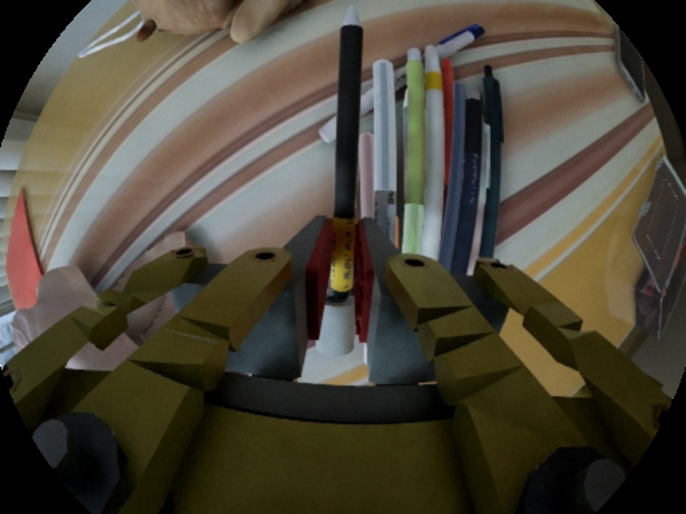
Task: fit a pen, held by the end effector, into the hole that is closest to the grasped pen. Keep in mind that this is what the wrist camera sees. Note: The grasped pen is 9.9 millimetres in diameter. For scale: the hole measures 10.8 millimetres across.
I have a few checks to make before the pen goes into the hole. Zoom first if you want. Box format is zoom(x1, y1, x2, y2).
zoom(270, 200, 410, 340)
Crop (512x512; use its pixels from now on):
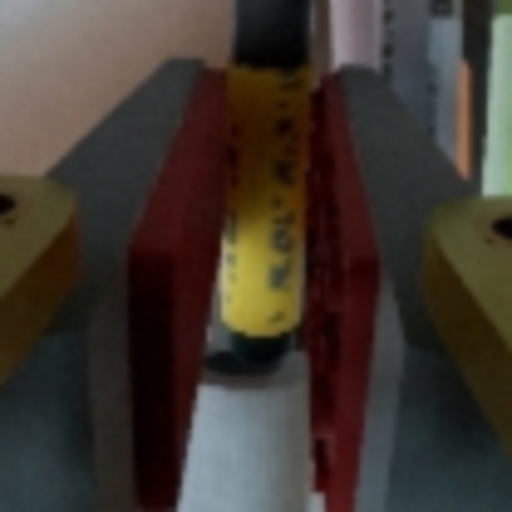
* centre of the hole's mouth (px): (241, 362)
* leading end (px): (259, 350)
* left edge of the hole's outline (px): (200, 361)
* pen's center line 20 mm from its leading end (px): (264, 217)
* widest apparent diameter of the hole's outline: 82 px
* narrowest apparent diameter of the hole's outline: 27 px
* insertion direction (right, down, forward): [-0.04, 0.99, 0.17]
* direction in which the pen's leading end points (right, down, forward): [-0.04, 0.90, 0.43]
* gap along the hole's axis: 1.3 mm
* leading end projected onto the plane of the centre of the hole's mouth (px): (259, 359)
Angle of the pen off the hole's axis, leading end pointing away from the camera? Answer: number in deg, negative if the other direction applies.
16
